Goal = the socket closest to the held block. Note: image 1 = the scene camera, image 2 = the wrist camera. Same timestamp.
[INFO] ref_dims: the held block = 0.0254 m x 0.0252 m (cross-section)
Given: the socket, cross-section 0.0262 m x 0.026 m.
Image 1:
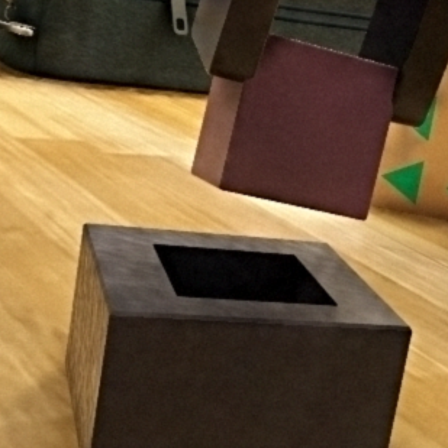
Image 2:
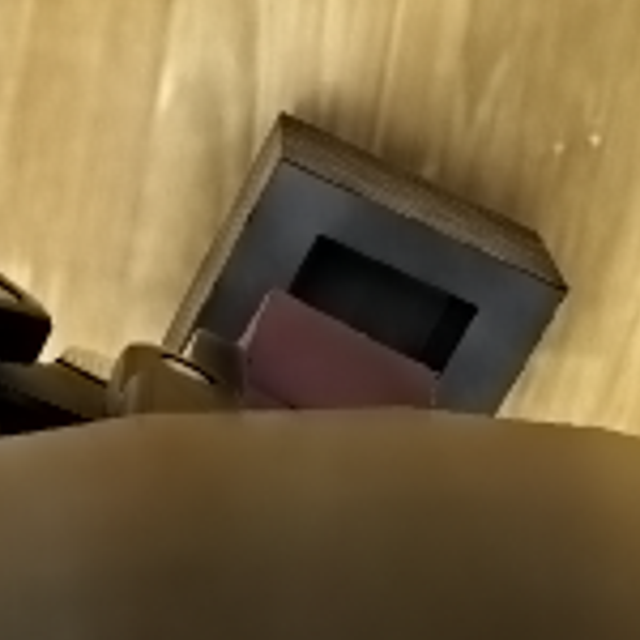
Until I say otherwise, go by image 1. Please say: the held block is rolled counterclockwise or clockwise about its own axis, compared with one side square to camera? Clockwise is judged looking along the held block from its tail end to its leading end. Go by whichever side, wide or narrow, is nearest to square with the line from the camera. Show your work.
Across its leading end, its midline runs from (203, 181) to (342, 211)
Square to the camera, that would run from (202, 179) to (346, 213)
So it's rolled about 16° counterclockwise
Final answer: counterclockwise
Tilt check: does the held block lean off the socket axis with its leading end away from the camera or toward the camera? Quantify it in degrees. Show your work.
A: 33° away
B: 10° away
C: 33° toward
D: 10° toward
If it were straight, the held block would be seen about 77° from end-on
It's seen about 87° from end-on
Its tail end leans 87 - 77 = 10° away from the camera, so its leading end points toward the camera
Final answer: D
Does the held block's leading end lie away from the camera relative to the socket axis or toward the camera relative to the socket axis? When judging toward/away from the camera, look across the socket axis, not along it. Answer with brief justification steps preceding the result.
Image 1: leading end at (274, 196), socket at (241, 273)
Image 2: leading end at (312, 397), socket at (358, 345)
Let g be the gap along the axis, d the offset away from image 1's camera, and s the offset to the right in image 1
s ≈ 3.4 mm
In image 1 it looks 13.8 mm out along the axis: 0.95 g + 0.31 d = 13.8
In image 2 it looks -7.1 mm across the axis (right is positive): -0.77 d - 0.63 s = -7.1
Solving: g = 12.4 mm, d = 6.4 mm
Final answer: away
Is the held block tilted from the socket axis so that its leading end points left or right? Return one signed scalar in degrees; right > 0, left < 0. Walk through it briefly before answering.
Leading end at (274, 196)
20 mm back along its center line: (301, 83)
If it were straight, that would be at (294, 82)
The difference has a component of 7.8 px right
At about 5.91 px/mm, that's 7.8 / 5.91 = 1.3 mm
Its tail end leans asin(1.3 / 20) = 4° that way, so its leading end points left
Final answer: -4
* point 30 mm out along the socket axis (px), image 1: (270, 98)
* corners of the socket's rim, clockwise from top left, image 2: (318, 233), (480, 306), (396, 449), (238, 381)
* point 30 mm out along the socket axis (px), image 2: (370, 438)
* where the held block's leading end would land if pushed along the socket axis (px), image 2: (311, 360)
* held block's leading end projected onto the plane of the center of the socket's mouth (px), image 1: (262, 265)
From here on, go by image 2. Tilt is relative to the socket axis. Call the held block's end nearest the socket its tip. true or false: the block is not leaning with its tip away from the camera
true
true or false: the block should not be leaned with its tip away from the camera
false
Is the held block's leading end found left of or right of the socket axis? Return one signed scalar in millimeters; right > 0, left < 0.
-7.1
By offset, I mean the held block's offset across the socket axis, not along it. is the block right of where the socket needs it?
no
